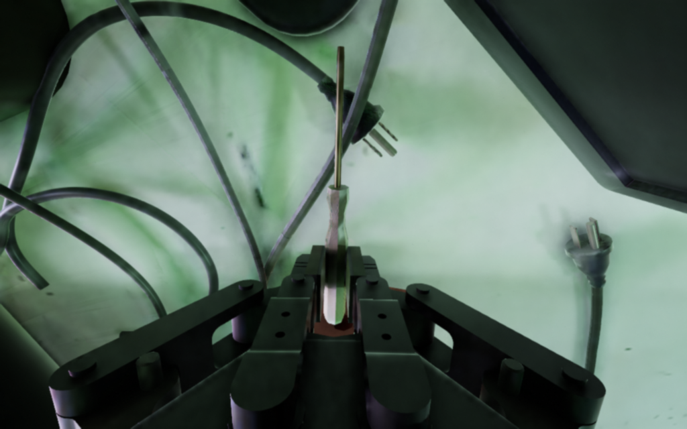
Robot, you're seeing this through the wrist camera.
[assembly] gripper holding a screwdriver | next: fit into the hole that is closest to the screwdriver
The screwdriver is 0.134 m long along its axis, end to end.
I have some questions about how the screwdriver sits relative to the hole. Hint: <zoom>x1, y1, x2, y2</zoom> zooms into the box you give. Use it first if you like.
<zoom>260, 240, 420, 400</zoom>
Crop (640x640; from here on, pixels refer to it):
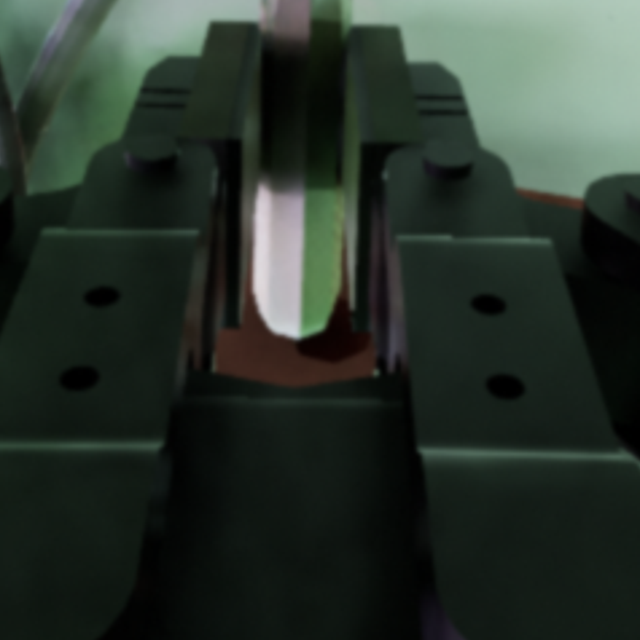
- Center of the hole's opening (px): x=329, y=328
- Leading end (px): x=296, y=311
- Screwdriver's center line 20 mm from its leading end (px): x=298, y=190
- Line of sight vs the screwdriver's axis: 50 deg
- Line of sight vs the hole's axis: 47 deg
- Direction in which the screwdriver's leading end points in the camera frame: [-0.03, 0.93, 0.36]
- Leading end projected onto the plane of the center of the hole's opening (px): x=297, y=372
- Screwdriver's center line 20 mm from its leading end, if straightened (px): x=294, y=193

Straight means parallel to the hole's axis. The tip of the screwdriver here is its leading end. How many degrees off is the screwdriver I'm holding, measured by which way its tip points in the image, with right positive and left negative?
-2°

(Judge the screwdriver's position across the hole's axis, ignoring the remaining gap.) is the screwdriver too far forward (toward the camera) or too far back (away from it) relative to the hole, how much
too far forward, 8.7 mm

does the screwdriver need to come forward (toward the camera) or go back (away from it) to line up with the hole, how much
back, 8.7 mm
